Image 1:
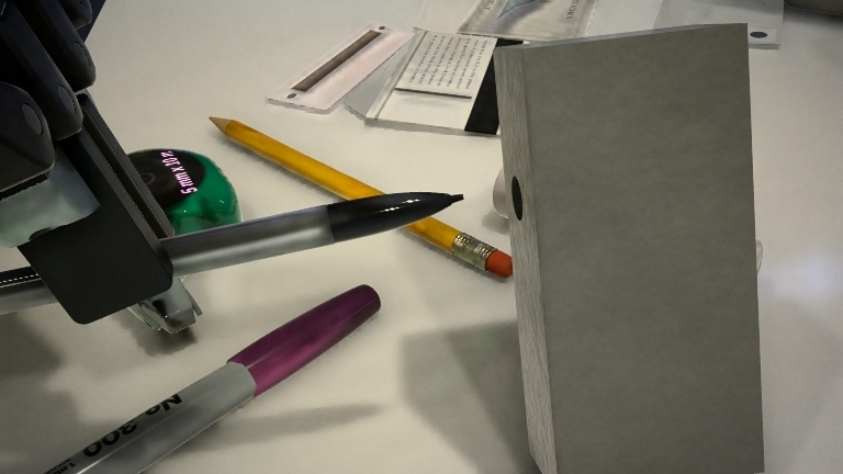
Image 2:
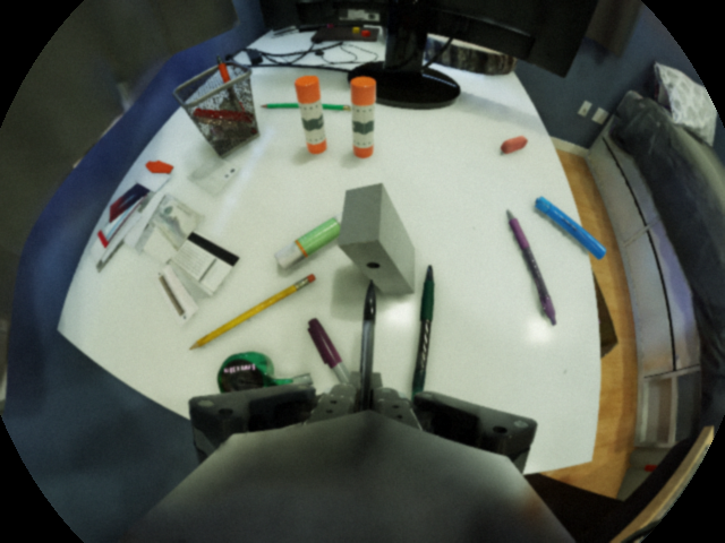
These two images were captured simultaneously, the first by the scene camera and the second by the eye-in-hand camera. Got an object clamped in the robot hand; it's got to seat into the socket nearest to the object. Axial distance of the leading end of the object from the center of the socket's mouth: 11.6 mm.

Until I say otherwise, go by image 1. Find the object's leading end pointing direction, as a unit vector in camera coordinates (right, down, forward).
[0.98, -0.20, 0.08]

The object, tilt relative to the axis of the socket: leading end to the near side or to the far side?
near side

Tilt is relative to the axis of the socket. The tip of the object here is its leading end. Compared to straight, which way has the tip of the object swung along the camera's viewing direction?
Toward the camera

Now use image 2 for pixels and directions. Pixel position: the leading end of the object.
[371, 279]

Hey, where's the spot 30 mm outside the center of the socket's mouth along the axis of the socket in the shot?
[370, 306]

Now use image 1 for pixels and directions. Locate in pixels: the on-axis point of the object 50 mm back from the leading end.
[228, 245]

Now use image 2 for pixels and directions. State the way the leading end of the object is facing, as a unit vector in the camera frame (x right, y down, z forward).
[0.07, -0.94, 0.33]

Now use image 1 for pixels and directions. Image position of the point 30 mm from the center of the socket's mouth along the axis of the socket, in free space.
[377, 216]

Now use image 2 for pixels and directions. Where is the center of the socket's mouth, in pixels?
[373, 265]

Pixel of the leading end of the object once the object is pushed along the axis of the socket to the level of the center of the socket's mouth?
[372, 264]

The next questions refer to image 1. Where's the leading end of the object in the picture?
[463, 196]

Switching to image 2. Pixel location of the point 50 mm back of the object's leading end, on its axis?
[367, 354]

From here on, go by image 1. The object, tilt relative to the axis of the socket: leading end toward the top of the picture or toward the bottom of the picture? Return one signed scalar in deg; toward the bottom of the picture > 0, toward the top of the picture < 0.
-4

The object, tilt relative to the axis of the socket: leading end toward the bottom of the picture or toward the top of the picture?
up

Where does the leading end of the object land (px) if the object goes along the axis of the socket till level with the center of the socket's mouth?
[516, 189]

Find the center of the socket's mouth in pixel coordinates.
[517, 198]
